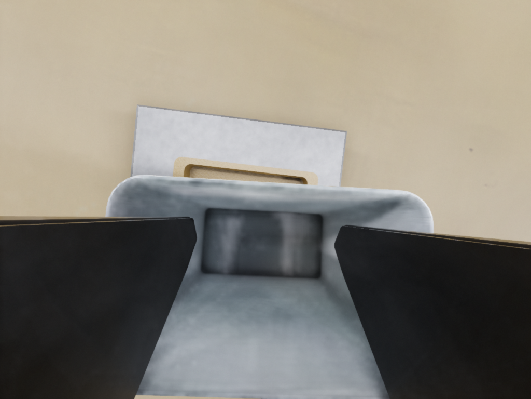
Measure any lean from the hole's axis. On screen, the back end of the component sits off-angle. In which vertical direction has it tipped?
Up
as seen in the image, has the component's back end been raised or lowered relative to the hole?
it's been raised.
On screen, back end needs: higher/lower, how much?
Lower, 6°
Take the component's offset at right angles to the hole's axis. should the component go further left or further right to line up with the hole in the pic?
further left
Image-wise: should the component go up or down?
Up
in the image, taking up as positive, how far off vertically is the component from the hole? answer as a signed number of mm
-25.9 mm
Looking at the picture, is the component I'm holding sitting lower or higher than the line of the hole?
lower
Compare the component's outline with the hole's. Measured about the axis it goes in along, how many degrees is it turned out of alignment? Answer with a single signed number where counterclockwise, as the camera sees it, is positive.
+3 degrees
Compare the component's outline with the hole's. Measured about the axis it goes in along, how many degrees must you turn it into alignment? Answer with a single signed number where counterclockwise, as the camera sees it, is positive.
-3 degrees
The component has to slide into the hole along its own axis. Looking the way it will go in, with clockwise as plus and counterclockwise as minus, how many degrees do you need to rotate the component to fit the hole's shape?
+3°
